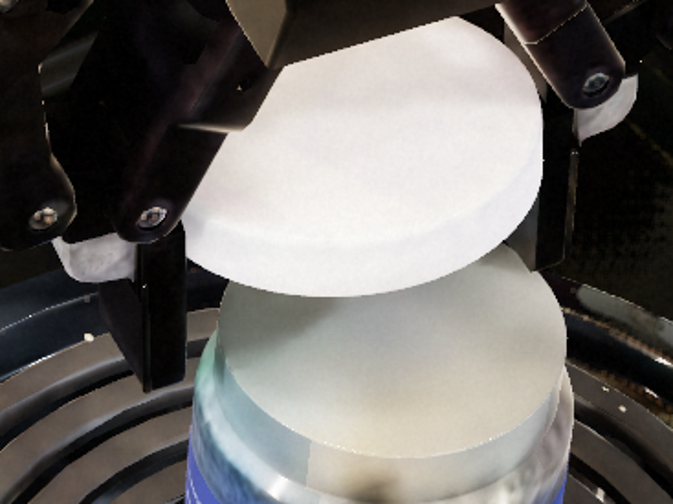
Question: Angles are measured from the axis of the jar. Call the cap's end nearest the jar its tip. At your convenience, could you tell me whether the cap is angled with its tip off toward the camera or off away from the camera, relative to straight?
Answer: Toward

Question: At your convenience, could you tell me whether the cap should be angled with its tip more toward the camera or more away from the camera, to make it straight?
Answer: Away

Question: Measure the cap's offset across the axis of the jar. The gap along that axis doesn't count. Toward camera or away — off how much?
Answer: 8.9 mm away from the camera.

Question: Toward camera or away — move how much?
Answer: 8.9 mm toward the camera.

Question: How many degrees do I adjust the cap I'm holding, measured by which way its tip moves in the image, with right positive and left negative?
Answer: -7°

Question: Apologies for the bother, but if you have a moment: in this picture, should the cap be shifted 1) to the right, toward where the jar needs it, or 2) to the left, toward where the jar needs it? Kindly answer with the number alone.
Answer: 1
